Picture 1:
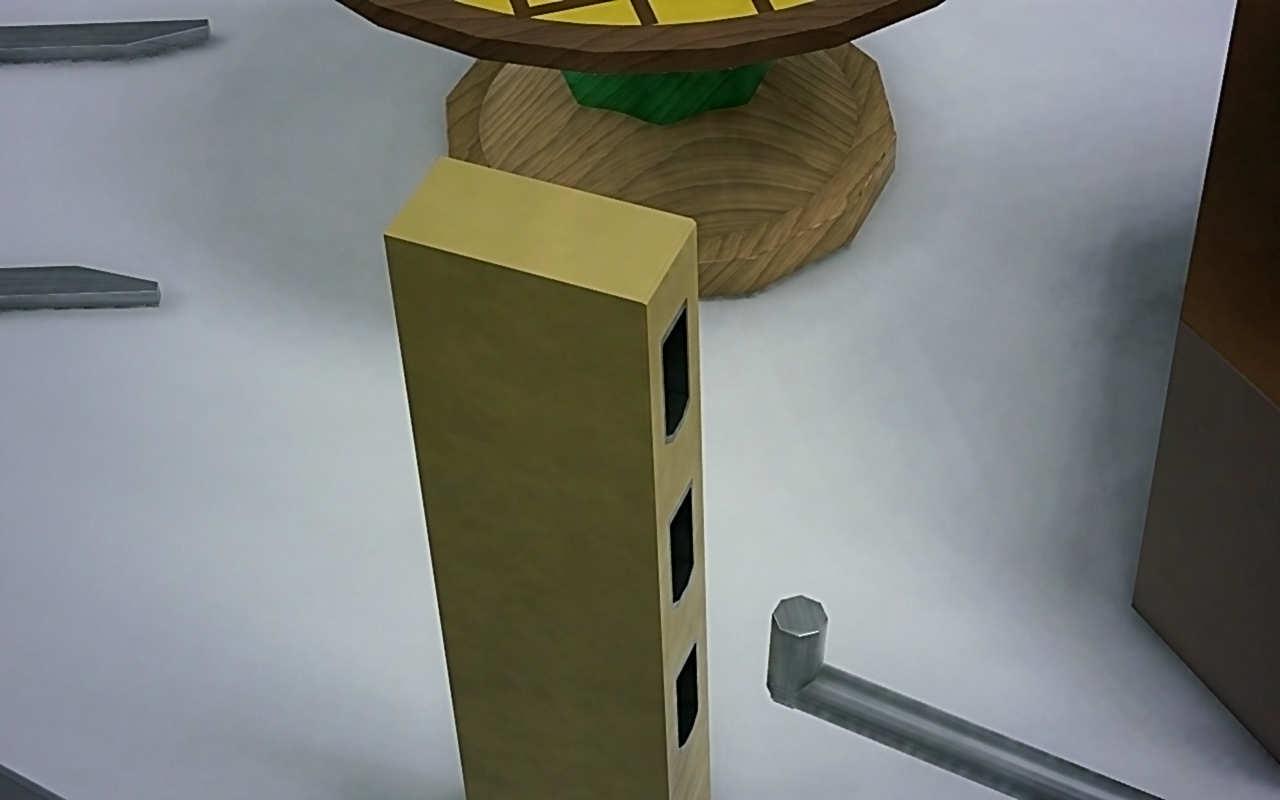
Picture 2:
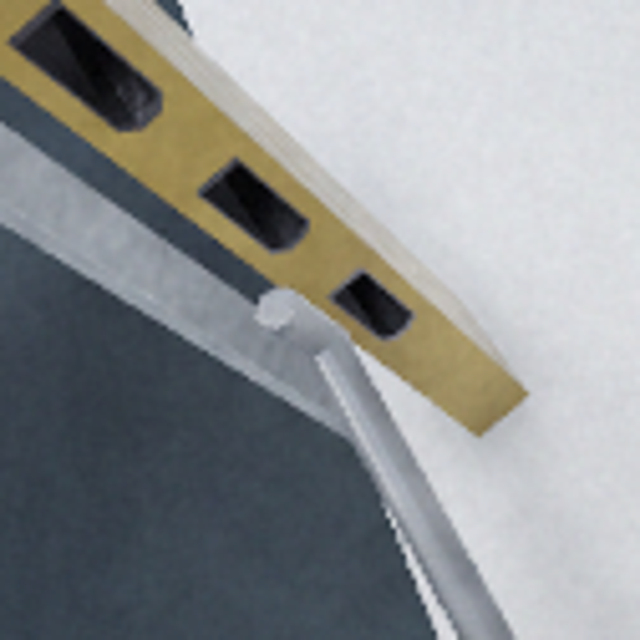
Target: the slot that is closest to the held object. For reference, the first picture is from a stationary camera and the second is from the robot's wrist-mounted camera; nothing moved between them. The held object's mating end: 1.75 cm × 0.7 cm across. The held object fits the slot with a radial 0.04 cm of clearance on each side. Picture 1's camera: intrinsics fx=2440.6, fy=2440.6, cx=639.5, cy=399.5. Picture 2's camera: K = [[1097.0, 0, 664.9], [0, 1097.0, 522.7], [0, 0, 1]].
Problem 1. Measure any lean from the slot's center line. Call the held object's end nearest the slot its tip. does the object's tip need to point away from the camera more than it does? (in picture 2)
yes
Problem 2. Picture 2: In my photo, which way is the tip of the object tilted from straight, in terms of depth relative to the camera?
Toward the camera
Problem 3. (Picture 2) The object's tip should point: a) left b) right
a
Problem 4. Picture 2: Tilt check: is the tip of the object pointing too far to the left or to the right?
right
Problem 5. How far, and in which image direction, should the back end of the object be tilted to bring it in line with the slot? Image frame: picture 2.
3.3° to the right
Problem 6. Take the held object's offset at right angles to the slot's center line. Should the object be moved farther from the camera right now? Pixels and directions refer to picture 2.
No
